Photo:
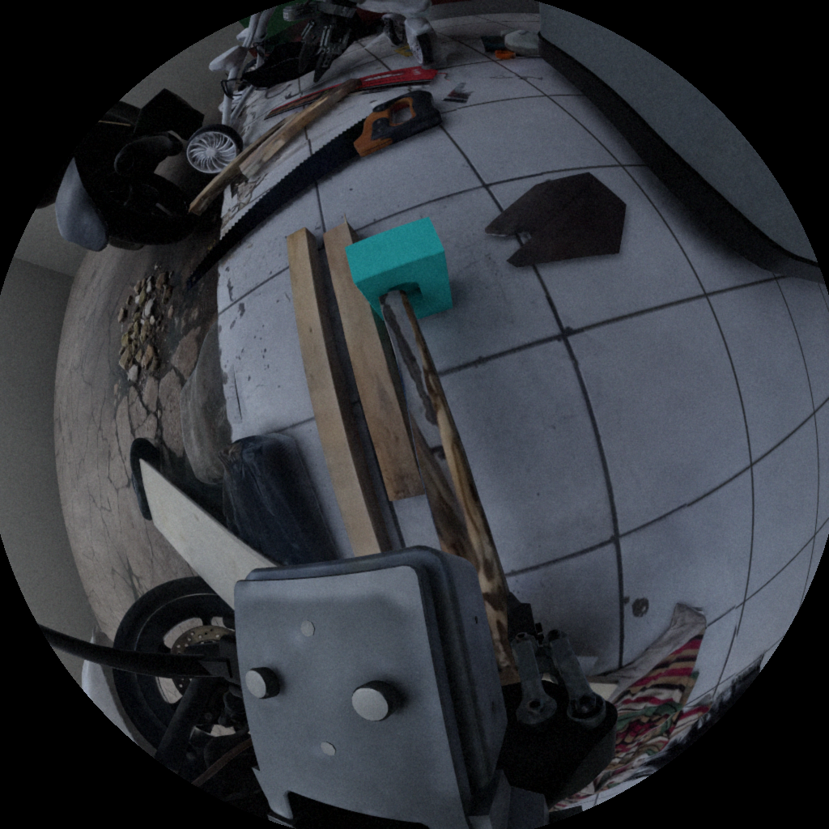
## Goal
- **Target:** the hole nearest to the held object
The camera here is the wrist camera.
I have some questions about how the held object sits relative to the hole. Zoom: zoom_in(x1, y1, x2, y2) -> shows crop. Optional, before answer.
zoom_in(310, 240, 540, 470)
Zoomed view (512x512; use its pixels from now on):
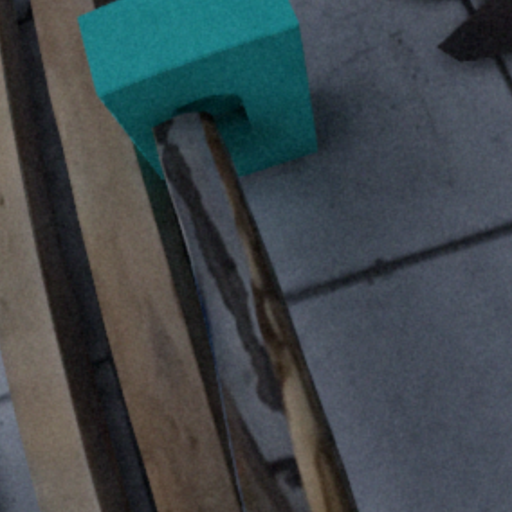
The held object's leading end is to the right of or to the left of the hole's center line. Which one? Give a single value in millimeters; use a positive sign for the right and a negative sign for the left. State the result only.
-9.4
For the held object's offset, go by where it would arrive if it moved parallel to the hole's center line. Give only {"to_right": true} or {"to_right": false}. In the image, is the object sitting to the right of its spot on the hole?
{"to_right": false}
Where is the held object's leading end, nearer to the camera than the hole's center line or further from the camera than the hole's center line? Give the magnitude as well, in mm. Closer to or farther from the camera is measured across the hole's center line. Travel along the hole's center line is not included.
further, 0.5 mm
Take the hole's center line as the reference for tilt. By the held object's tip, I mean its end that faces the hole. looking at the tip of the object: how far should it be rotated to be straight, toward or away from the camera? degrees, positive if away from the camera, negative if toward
-11°
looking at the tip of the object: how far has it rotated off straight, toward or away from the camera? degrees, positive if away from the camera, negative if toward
+11°
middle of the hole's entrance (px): (213, 122)
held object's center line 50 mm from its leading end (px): (229, 259)
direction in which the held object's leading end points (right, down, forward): [-0.27, -0.91, 0.31]
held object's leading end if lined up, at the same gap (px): (217, 133)
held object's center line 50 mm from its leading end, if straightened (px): (231, 271)
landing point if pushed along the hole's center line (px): (188, 131)
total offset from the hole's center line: 9.4 mm
